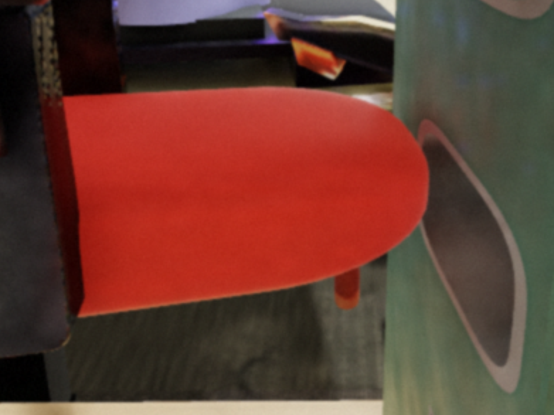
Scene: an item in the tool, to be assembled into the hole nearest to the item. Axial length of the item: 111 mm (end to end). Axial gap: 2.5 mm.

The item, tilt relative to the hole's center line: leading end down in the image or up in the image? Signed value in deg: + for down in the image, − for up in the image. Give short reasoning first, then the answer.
Leading end at (416, 162)
30 mm back along its center line: (217, 179)
If it were straight, that would be at (217, 176)
The difference has a component of 3.6 px down in the image
At about 6.92 px/mm, that's 3.6 / 6.92 = 0.5 mm
Its tail end leans asin(0.5 / 30) = 1° that way, so its leading end points up in the image
Final answer: -1

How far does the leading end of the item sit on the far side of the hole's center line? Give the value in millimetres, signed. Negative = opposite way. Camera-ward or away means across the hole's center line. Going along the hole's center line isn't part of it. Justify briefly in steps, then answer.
Leading end at (416, 162), hole at (457, 233)
Gap along the axis ≈ 2.5 mm
Pushed straight in, it lands at (432, 161)
Its miss has a component of 18.4 px away from the camera
Scale that way ≈ 1.96 px/mm
Offset = 18.4 / 1.96 = 9.4 mm
Final answer: 9.4
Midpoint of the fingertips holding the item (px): (31, 236)
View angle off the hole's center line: 73°
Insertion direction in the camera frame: [0.98, -0.04, 0.19]
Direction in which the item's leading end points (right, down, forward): [0.98, -0.06, 0.19]
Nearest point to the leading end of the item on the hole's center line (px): (440, 235)
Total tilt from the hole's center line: 1°
